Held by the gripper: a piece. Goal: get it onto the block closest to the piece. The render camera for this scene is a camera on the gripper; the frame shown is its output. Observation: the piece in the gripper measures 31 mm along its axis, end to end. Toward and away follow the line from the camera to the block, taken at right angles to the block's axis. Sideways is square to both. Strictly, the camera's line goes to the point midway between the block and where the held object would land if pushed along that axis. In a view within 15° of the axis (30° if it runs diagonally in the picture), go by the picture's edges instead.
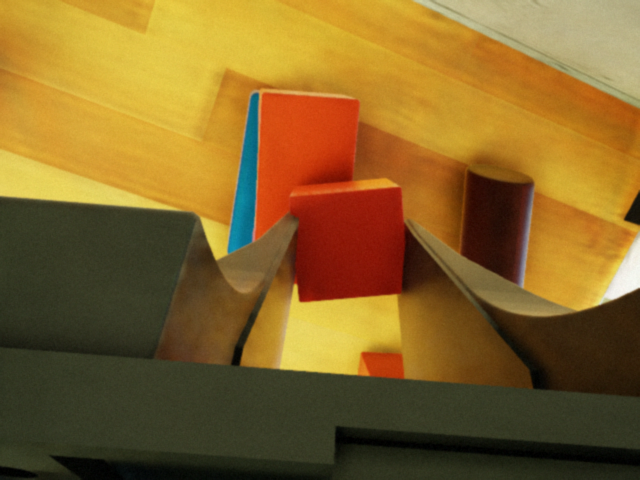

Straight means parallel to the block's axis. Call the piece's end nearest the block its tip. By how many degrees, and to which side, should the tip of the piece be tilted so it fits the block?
3° to the left
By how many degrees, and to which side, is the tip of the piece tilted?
3° to the right
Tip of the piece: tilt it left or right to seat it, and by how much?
Left by 3°
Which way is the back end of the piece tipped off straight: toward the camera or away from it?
The back end is tipped toward the camera.
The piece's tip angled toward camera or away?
away
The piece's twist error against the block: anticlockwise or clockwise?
The twist error is anticlockwise.
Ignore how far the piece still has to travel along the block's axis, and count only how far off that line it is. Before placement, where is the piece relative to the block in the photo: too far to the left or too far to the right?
It's too far to the right.
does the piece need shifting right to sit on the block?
no
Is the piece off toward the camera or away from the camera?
away from the camera
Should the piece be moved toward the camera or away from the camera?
toward the camera
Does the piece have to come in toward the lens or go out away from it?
in
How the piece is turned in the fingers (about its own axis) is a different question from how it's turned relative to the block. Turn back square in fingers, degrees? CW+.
+10°
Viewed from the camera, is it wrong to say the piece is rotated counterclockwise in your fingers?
No
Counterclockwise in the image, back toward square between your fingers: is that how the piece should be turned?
No
